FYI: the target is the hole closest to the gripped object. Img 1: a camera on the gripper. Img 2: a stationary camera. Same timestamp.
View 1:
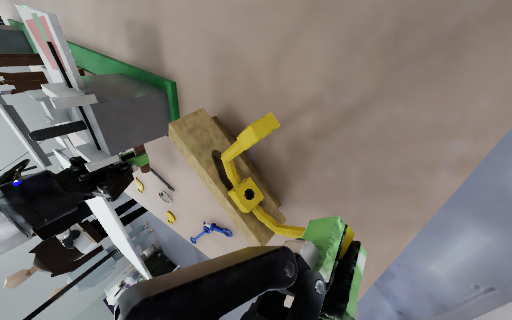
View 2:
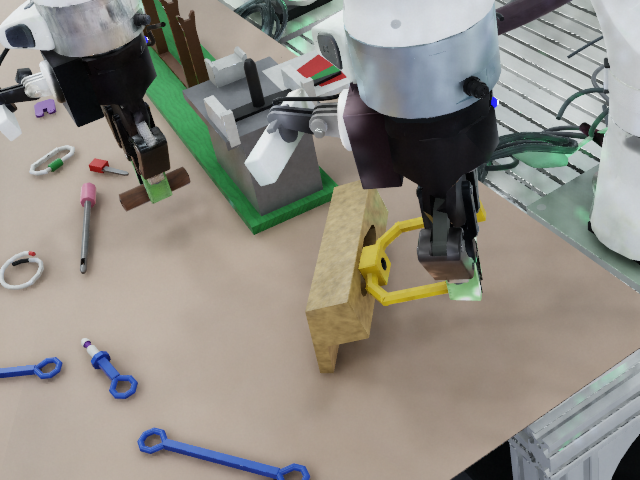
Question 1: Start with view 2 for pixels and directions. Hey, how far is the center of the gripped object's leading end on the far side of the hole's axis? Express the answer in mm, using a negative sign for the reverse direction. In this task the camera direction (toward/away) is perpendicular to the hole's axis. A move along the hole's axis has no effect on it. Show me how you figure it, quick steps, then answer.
View 2: leading end at [365, 267], hole at [368, 259]
View 1: leading end at [243, 195], hole at [237, 182]
Let g be the gap along the axis, d the offset away from view 2's camera, and s the offset downward in view 2
s ≈ 6.3 mm
In view 2 it looks -3.8 mm out along the axis: 0.94 g + 0.35 d = -3.8
In view 1 it looks 15.0 mm across the axis (down is positive): -0.9 d + 0.43 s = 15.0
Solving: g = 1.0 mm, d = -13.7 mm
Answer: -13.7
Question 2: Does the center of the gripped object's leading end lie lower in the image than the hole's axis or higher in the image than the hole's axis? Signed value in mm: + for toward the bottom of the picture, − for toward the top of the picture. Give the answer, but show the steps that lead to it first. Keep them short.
Leading end at [365, 267], hole at [368, 259]
Gap along the axis ≈ 1.0 mm
Pushed straight in, it lands at [364, 268]
Its miss has a component of 7.7 px toward the bottom of the picture
Scale that way ≈ 1.22 px/mm
Offset = 7.7 / 1.22 = 6.3 mm
Answer: +6.3
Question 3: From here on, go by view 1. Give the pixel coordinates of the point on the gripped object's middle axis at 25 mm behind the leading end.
[253, 193]
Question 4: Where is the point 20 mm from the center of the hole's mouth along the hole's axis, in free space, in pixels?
[244, 179]
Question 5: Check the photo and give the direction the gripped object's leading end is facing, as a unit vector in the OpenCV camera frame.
[-0.45, 0.24, 0.86]
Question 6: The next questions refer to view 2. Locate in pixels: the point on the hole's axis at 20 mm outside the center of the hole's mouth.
[390, 253]
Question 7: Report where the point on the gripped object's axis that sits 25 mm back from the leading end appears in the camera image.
[394, 261]
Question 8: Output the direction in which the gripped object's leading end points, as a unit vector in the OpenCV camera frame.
[-0.88, 0.21, 0.42]
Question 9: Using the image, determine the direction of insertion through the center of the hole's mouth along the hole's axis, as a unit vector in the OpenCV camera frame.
[-0.89, 0.23, 0.39]
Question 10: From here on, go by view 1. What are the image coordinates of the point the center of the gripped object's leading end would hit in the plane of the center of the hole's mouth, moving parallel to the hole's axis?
[242, 195]
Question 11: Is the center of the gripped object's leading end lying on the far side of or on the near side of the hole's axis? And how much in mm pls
1.3 mm to the far side
